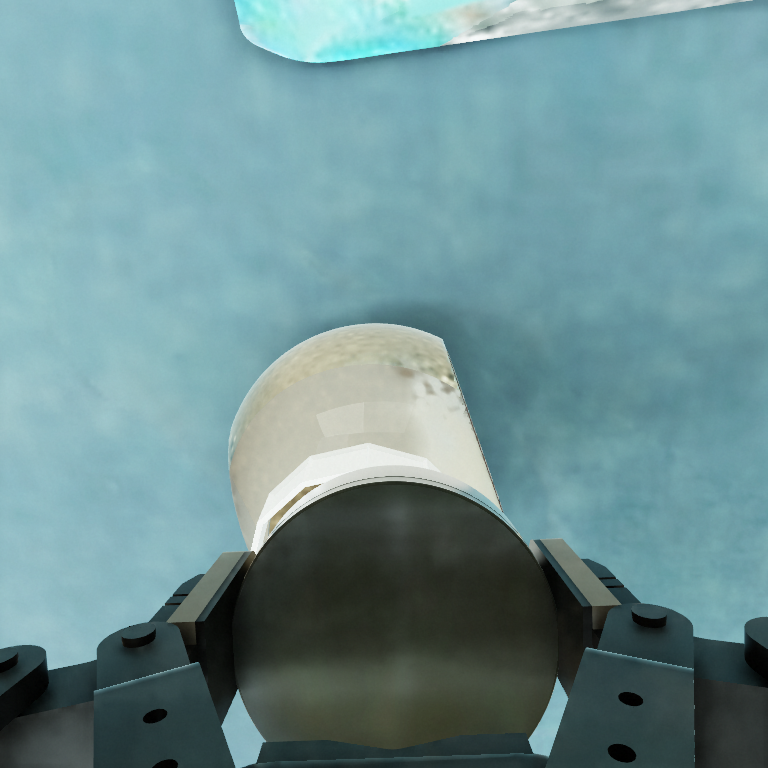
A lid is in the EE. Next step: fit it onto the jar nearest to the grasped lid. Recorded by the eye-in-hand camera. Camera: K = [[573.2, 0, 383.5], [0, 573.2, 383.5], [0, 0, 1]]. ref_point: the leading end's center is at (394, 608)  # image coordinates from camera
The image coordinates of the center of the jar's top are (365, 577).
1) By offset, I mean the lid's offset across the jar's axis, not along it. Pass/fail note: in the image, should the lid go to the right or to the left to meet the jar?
To the left
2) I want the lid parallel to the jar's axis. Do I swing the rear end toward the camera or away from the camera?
Away
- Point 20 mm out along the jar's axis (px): (360, 637)
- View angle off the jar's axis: 37°
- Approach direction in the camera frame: [0.02, -0.32, 0.95]
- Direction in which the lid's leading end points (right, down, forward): [0.02, -0.04, 1.00]
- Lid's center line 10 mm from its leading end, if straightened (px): (394, 641)
